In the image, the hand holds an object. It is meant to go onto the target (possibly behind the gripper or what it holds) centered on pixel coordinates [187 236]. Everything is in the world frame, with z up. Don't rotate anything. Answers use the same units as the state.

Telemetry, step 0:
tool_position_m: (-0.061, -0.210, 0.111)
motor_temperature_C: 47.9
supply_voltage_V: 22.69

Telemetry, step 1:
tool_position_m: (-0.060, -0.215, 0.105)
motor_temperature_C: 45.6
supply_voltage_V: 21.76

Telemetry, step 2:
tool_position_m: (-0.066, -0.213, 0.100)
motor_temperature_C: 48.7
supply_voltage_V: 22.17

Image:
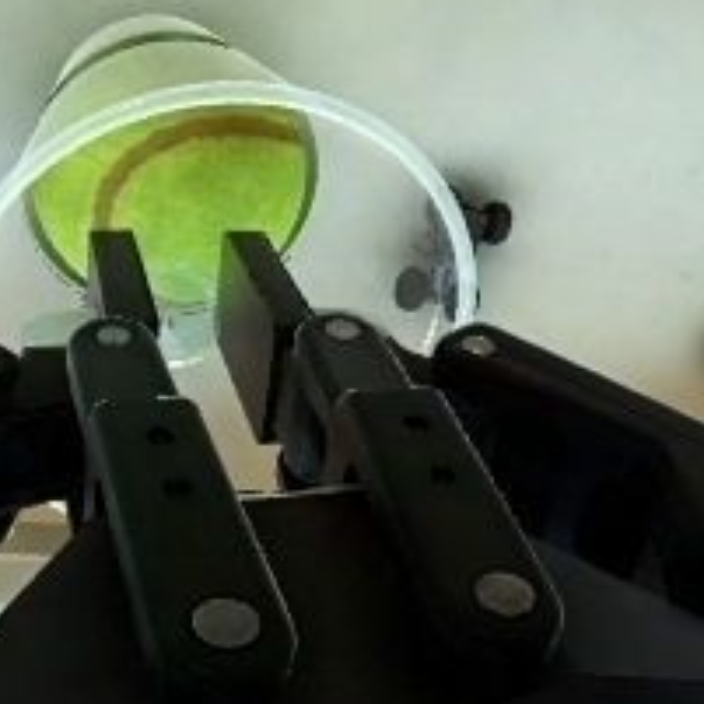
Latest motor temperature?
48.7 C

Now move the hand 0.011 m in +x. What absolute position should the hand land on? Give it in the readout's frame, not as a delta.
(-0.055, -0.213, 0.100)

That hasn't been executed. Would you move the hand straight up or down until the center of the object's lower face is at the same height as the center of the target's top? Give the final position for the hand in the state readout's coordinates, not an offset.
(-0.066, -0.213, 0.072)
